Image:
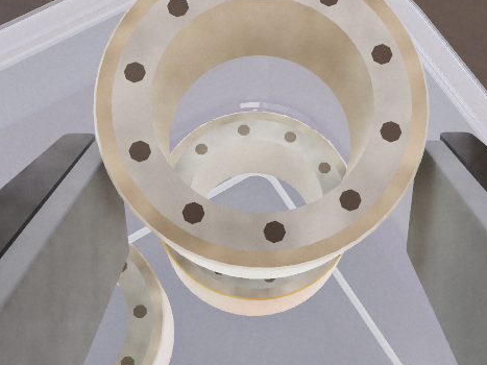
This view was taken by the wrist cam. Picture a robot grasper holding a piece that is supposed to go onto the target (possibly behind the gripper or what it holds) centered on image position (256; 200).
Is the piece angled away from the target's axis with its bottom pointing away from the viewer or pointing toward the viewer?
Away

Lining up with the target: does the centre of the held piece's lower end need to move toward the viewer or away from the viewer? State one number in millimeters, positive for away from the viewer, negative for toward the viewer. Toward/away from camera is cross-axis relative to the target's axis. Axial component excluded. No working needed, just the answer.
3.0
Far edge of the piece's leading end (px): x=269, y=13
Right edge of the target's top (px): x=357, y=207
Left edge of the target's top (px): x=153, y=193
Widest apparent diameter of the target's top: 204 px
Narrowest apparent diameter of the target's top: 189 px
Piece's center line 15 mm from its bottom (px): x=262, y=109
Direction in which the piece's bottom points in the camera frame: [-0.03, 0.12, 0.99]
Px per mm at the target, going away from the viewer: 4.6
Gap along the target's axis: 32.3 mm
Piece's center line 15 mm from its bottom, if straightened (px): x=263, y=89
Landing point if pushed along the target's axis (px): x=255, y=214
